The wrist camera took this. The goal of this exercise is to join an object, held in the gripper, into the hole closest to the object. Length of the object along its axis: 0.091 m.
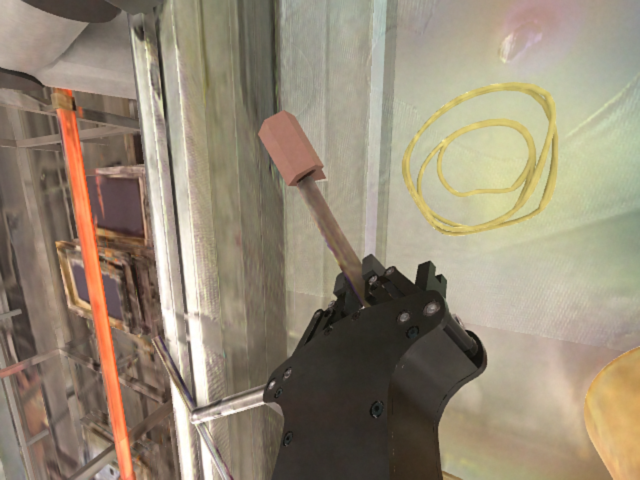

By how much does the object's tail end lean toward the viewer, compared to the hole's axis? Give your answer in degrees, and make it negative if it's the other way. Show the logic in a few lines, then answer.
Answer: If it were straight, the object would be seen about 74° from end-on
It's seen about 65° from end-on
Its tail end leans 74 - 65 = 9° toward the viewer, so its leading end points away from the viewer
Final answer: +9
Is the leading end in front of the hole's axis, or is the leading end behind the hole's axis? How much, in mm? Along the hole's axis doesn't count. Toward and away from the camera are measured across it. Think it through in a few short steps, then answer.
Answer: Leading end at [303, 180], hole at [306, 176]
Gap along the axis ≈ 0.6 mm
Pushed straight in, it lands at [303, 180]
Its miss has a component of 1.9 px away from the viewer
Scale that way ≈ 0.45 px/mm
Offset = 1.9 / 0.45 = 4.2 mm
Final answer: behind, 4.2 mm
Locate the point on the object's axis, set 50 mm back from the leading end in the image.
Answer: [341, 246]
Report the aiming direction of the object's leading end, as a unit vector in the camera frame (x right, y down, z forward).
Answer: [-0.48, -0.85, 0.22]
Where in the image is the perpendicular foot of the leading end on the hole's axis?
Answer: [306, 177]
